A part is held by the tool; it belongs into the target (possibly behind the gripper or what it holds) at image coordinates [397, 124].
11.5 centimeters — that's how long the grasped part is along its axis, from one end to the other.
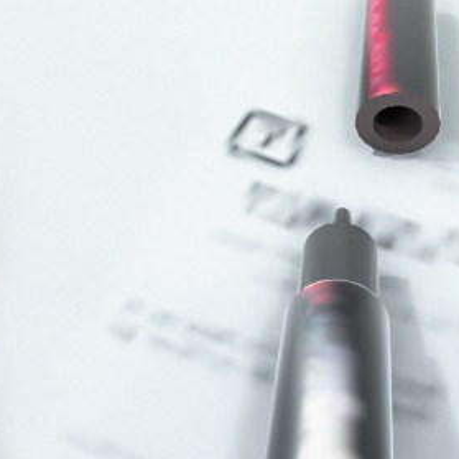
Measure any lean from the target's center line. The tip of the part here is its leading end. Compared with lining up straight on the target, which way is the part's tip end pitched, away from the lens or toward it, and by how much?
Away from the lens, 19°
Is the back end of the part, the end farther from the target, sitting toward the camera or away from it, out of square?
Toward the camera
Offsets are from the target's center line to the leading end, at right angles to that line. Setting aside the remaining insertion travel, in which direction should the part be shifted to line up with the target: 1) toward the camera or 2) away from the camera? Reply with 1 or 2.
1
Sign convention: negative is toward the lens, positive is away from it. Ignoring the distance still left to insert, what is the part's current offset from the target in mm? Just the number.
3.9
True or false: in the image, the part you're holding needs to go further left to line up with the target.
False
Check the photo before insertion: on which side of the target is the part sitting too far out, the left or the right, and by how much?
The left, 8.7 mm
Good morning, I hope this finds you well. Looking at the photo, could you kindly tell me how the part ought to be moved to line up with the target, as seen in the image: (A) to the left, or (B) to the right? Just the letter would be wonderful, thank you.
B
